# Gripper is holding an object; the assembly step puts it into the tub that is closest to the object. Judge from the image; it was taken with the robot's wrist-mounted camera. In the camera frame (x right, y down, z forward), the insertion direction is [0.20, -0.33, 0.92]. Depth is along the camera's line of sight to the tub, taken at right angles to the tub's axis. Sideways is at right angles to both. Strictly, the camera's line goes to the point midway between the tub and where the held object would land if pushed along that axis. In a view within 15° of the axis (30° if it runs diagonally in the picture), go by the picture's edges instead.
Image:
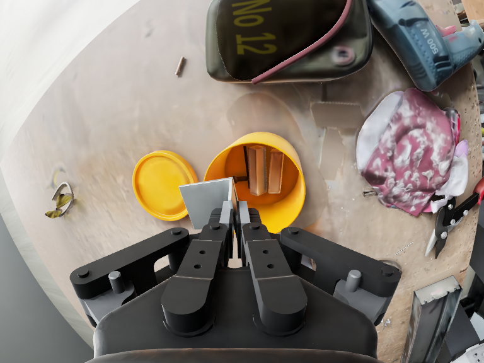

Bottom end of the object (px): (212, 204)
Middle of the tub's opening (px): (253, 193)
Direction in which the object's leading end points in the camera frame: [-0.01, -0.39, 0.92]

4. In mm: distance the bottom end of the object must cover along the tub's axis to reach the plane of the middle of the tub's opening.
Hard to tell from this far: probably 59 to 86 mm. A closer look would help.
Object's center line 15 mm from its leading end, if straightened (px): (205, 213)
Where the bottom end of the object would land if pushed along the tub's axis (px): (235, 173)

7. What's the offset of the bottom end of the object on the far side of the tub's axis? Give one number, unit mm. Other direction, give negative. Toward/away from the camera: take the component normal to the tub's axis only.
-10.9

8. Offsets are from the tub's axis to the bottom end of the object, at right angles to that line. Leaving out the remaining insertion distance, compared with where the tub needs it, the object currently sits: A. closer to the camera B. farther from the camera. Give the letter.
A

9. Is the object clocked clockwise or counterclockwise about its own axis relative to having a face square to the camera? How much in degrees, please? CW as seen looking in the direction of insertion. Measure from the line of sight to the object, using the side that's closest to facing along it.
25 deg counterclockwise

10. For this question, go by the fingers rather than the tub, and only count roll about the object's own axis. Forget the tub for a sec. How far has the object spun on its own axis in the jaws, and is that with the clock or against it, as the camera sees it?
12 degrees against the clock

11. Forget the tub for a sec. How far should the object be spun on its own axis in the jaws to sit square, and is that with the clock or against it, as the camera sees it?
12 degrees with the clock
